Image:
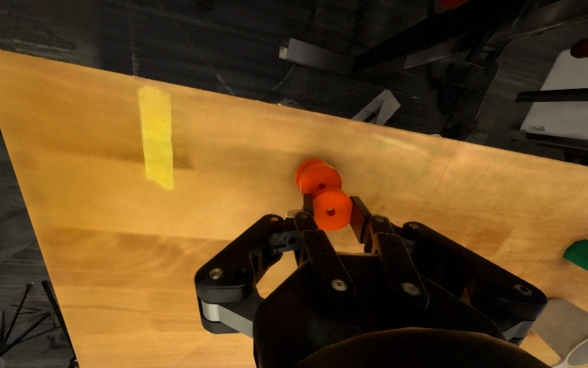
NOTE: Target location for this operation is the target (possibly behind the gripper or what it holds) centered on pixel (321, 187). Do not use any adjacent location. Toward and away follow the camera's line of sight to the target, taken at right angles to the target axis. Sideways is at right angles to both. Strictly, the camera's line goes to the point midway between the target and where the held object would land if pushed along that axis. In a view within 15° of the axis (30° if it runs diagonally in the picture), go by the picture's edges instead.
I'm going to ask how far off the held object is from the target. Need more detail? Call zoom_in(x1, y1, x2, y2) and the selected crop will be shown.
zoom_in(240, 140, 370, 270)
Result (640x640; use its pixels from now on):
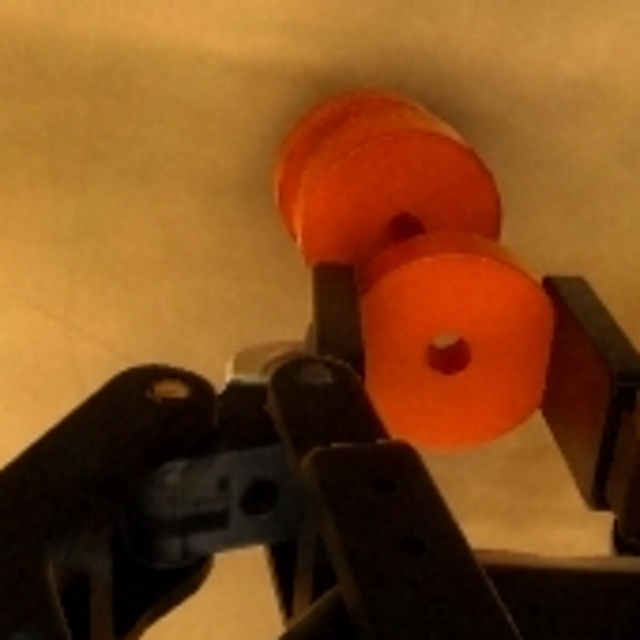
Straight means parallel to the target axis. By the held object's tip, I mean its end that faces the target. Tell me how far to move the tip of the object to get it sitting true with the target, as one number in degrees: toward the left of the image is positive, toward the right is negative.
6°
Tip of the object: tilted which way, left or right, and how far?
6° to the right
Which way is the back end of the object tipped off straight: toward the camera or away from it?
The back end is tipped toward the camera.
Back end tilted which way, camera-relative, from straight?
Toward the camera.
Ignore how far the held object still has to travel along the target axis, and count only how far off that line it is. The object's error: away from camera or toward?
Away from the camera.
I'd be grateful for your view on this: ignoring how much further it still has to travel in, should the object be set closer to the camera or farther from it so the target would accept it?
closer
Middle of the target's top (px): (403, 230)
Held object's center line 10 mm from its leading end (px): (450, 355)
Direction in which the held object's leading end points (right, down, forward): [0.03, -0.35, 0.94]
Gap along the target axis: 10.4 mm
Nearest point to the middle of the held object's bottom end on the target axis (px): (418, 254)
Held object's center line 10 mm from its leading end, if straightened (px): (459, 357)
